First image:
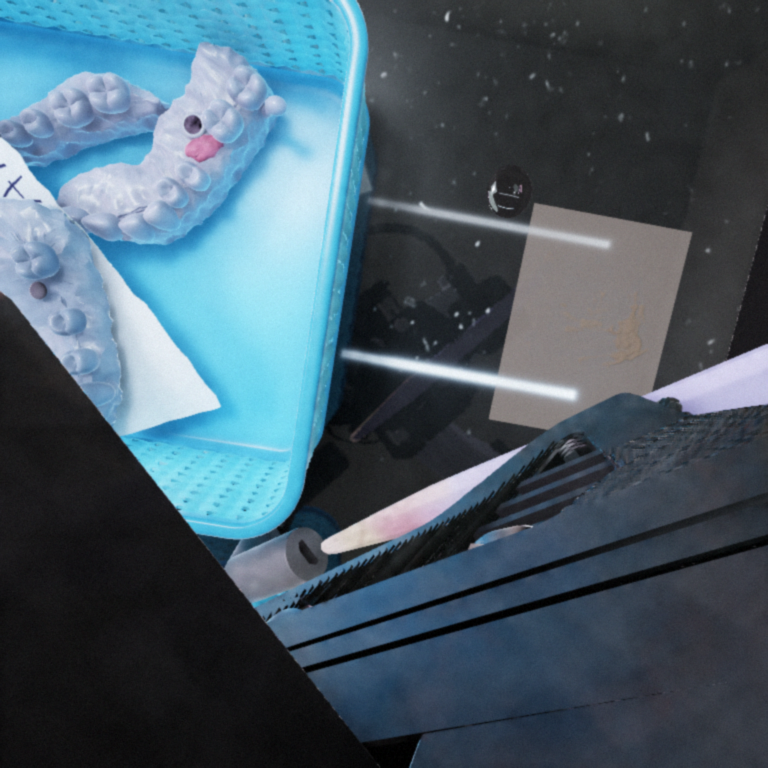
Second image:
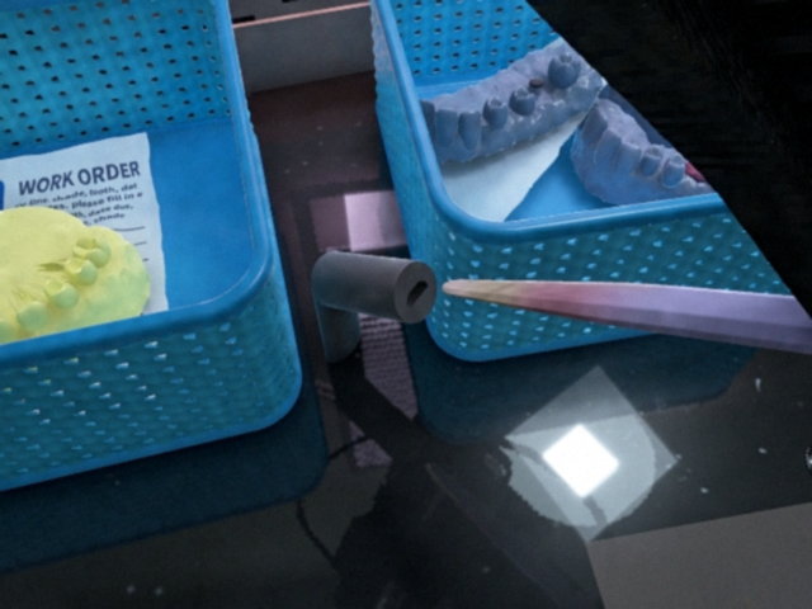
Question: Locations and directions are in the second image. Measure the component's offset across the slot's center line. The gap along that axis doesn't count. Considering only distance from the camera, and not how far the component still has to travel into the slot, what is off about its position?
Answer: It is too close to the camera
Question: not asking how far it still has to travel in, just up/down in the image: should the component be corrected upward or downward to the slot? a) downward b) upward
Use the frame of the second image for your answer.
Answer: a
